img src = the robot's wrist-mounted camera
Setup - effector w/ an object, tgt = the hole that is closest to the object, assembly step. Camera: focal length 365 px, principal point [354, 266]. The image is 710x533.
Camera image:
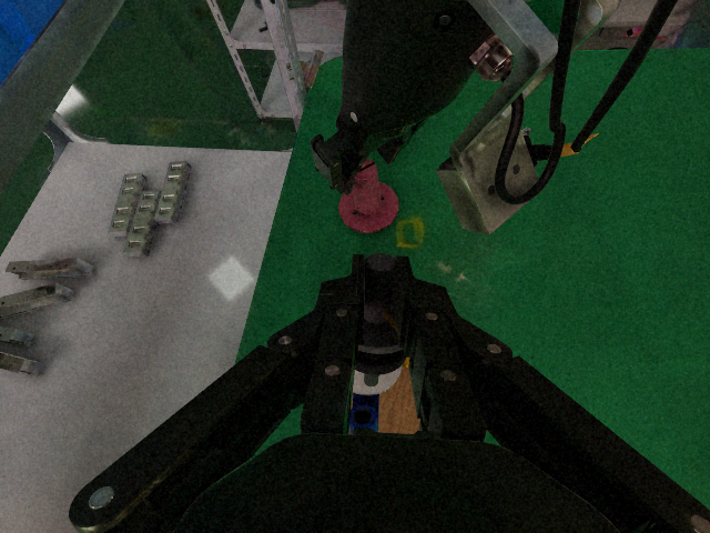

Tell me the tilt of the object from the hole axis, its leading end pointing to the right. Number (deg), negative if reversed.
-6

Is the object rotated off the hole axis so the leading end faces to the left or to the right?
left

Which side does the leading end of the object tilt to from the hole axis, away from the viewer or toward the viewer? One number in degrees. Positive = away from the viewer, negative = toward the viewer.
-4

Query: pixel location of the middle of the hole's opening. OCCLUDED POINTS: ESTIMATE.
[362, 416]

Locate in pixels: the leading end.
[371, 381]

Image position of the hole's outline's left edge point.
[355, 416]

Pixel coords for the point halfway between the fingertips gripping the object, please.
[379, 273]

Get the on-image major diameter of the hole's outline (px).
14

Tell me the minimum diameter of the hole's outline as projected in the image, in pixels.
13

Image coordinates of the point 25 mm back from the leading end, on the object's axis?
[373, 349]

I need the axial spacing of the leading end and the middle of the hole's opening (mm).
33.1

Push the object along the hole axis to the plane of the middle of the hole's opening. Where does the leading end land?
[373, 414]

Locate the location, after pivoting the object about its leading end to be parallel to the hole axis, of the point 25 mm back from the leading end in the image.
[369, 352]
